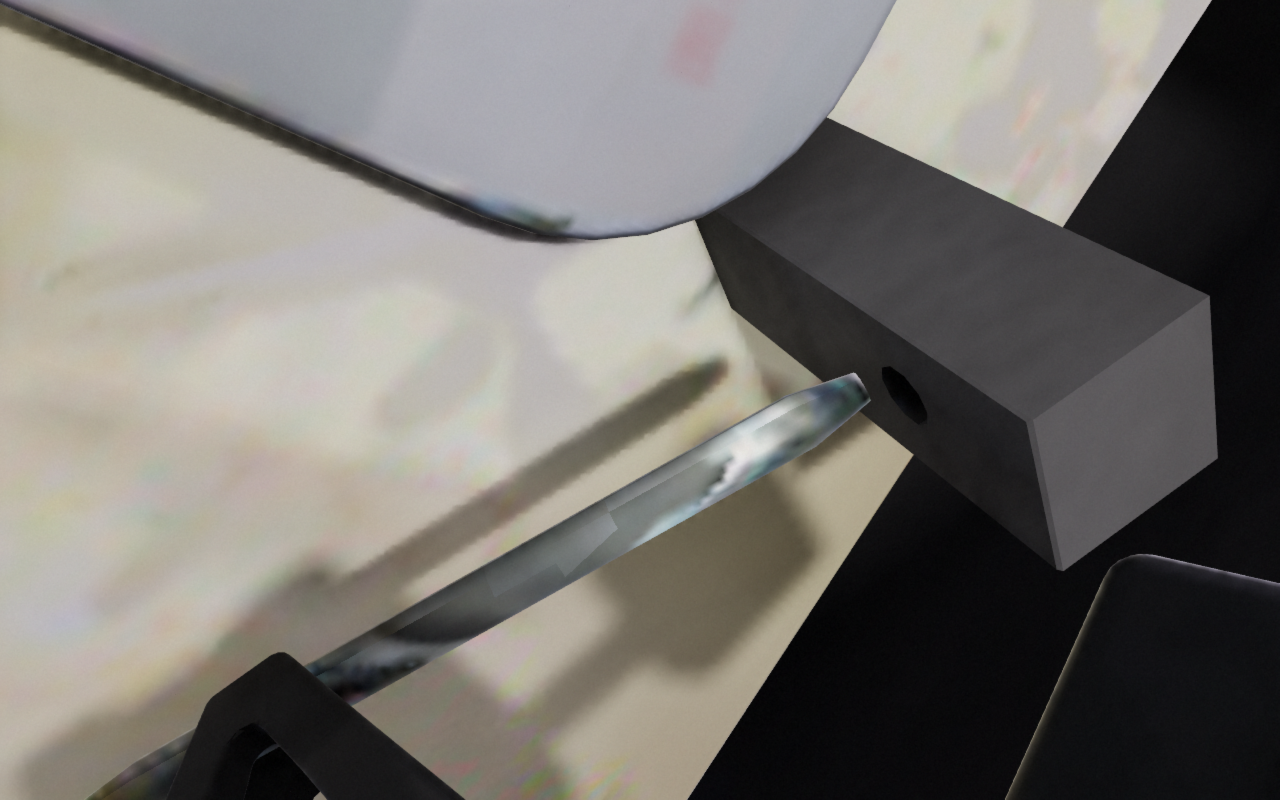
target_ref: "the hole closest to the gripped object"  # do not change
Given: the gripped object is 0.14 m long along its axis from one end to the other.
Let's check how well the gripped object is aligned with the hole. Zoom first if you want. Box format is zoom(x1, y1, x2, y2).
zoom(660, 220, 950, 510)
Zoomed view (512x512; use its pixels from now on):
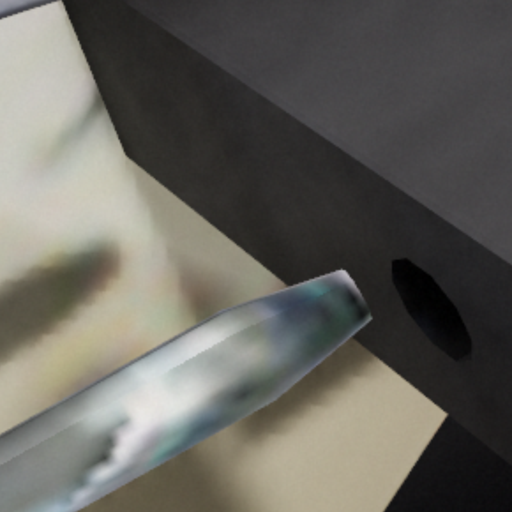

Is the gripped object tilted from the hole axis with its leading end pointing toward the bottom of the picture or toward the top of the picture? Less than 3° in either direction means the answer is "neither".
down

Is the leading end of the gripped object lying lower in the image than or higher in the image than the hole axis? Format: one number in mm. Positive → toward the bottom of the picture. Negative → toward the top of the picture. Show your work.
Leading end at (356, 294), hole at (431, 310)
Gap along the axis ≈ 4.9 mm
Pushed straight in, it lands at (401, 263)
Its miss has a component of 55.1 px toward the top of the picture
Scale that way ≈ 11.53 px/mm
Offset = 55.1 / 11.53 = 4.8 mm
So: -4.8

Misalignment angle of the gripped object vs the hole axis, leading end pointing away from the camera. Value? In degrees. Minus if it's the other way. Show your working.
If it were straight, the gripped object would be seen about 72° from end-on
It's seen about 83° from end-on
Its back end leans 83 - 72 = 11° further from the camera, so its leading end points nearer to the camera
So: -11
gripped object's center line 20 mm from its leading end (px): (155, 406)
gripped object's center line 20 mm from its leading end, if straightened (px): (169, 421)
